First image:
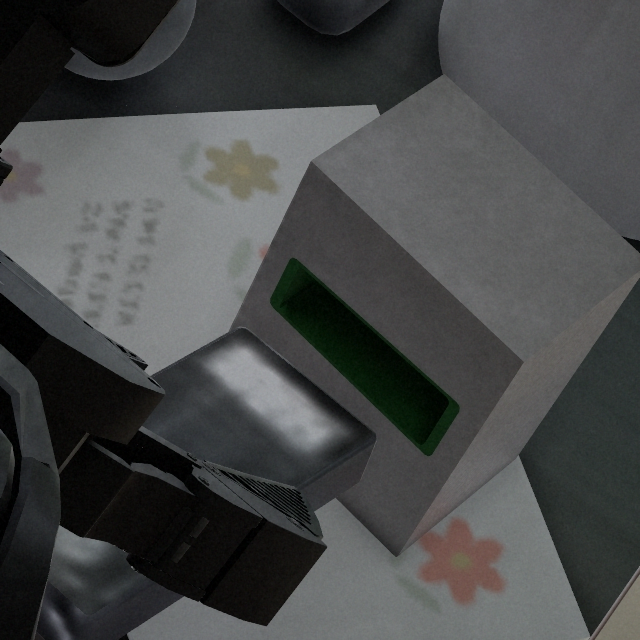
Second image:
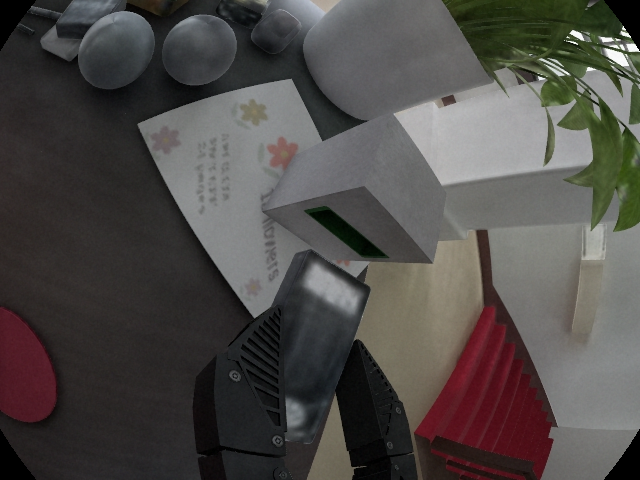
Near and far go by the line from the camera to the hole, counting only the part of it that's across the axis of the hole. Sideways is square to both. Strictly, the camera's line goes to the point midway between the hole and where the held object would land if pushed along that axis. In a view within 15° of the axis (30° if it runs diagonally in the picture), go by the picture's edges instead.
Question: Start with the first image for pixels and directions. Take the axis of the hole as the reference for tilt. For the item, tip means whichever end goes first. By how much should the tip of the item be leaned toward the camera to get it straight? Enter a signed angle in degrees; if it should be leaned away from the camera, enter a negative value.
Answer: 3.2°
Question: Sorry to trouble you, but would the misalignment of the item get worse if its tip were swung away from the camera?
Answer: Yes
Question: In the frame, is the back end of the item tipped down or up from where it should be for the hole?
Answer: up
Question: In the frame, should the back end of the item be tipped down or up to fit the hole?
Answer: down
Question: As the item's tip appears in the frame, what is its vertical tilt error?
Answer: Tip tilted down
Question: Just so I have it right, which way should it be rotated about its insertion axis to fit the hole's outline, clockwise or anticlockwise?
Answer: Clockwise
